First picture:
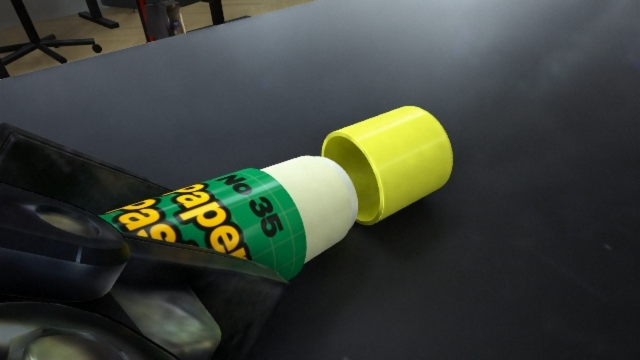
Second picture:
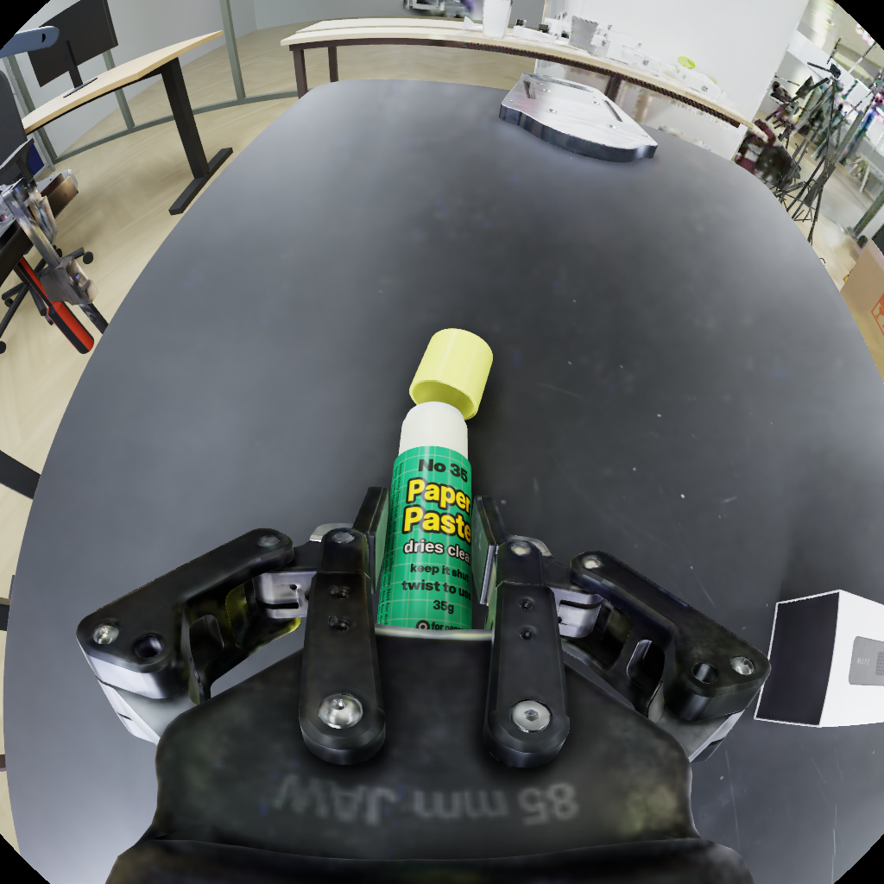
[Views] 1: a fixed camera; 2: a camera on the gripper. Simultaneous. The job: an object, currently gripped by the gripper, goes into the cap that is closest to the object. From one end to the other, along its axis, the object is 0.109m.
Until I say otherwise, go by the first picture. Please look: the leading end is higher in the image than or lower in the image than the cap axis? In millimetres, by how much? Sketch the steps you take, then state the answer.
Leading end at (325, 196), cap at (349, 179)
Gap along the axis ≈ 8.6 mm
Pushed straight in, it lands at (348, 185)
Its miss has a component of 5.0 px down in the image
Scale that way ≈ 3.27 px/mm
Offset = 5.0 / 3.27 = 1.5 mm
Final answer: 1.5 mm lower
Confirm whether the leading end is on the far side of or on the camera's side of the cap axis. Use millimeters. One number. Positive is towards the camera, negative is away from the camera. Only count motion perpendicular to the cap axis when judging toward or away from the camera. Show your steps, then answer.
The first picture: leading end at (325, 196), cap at (349, 179)
The second picture: leading end at (435, 421), cap at (442, 401)
Let g be the gap along the axis, d the offset away from the first picture's camera, and s the offset downward in the first picture
s ≈ 1.5 mm
In the first picture it looks 8.6 mm out along the axis: 0.87 g + 0.5 d = 8.6
In the second picture it looks -0.2 mm across the axis (right is positive): -0.62 d + 0.78 s = -0.2
Solving: g = 8.6 mm, d = 2.2 mm
Final answer: -2.2
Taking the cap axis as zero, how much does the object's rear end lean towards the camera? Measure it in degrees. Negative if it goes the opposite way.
+20
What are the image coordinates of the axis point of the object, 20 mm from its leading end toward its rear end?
(276, 219)
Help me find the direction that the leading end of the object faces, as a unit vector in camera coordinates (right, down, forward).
[0.64, -0.27, 0.72]
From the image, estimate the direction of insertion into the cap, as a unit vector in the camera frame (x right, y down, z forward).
[0.83, -0.36, 0.43]
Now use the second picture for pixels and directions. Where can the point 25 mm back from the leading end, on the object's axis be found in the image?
(432, 470)
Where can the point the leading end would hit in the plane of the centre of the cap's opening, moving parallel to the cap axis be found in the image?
(441, 404)
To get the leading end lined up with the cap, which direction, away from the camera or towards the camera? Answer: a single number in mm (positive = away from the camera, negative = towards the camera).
-2.7
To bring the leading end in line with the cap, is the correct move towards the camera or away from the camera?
towards
